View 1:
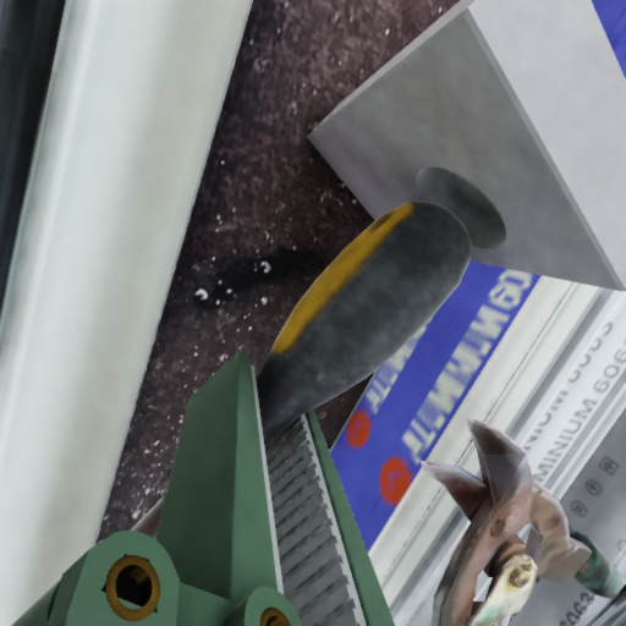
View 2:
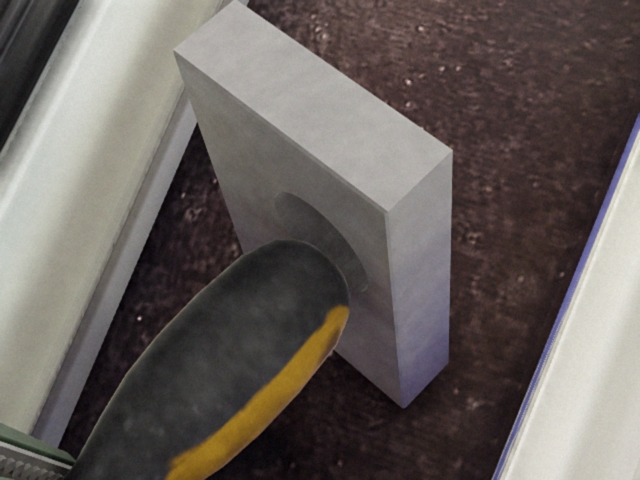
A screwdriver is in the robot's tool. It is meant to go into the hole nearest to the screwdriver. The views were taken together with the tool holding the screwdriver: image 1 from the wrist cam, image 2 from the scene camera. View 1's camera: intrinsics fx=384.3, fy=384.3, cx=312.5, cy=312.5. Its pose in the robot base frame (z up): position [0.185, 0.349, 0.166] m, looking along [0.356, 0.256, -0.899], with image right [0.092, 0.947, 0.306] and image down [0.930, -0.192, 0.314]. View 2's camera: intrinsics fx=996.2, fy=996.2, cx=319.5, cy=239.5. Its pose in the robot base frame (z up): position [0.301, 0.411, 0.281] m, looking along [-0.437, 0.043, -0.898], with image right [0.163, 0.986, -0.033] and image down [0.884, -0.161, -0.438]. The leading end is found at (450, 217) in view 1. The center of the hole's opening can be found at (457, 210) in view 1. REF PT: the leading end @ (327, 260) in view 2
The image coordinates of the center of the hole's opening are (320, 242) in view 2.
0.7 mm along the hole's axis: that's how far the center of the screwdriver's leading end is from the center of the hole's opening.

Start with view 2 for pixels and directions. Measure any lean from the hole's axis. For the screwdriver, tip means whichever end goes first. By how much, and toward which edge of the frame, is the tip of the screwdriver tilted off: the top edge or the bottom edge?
3° toward the top edge
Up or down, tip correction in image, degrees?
Down 3°
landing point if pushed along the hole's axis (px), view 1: (451, 215)
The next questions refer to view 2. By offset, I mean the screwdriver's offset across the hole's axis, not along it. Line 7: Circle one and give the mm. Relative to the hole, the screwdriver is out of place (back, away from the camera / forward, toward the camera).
Back, away from the camera, 3.5 mm
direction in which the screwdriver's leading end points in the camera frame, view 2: [0.66, -0.69, 0.28]
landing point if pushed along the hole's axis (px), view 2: (329, 258)
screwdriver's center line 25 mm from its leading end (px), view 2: (254, 337)
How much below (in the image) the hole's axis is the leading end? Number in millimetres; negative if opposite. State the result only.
4.1
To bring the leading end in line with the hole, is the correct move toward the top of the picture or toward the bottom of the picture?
up
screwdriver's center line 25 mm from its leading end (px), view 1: (390, 279)
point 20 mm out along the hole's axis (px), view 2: (258, 300)
